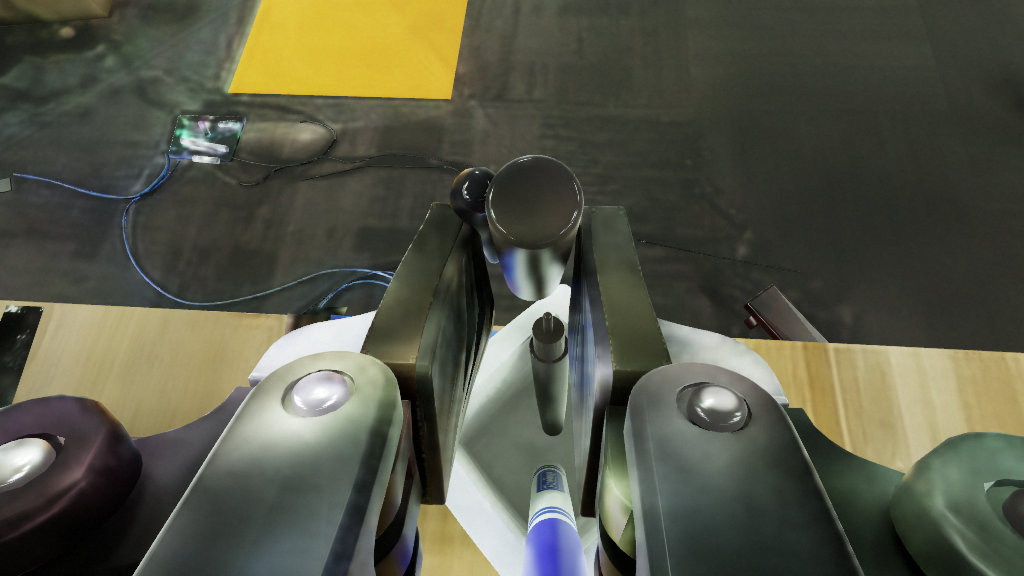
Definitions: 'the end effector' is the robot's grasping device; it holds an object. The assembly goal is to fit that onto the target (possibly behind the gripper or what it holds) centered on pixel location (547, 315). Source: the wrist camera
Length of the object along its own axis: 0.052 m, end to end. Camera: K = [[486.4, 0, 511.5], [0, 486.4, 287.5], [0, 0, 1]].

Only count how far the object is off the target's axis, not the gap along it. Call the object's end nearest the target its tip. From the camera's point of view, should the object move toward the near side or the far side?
Toward the near side.
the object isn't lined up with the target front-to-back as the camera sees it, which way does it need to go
forward, toward the camera
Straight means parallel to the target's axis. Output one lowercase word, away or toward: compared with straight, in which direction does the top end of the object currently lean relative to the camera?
toward
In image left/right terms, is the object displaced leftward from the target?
Yes
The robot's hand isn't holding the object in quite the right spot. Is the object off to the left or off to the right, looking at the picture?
It's off to the left.
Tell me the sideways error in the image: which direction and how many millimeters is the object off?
Left, 4 mm
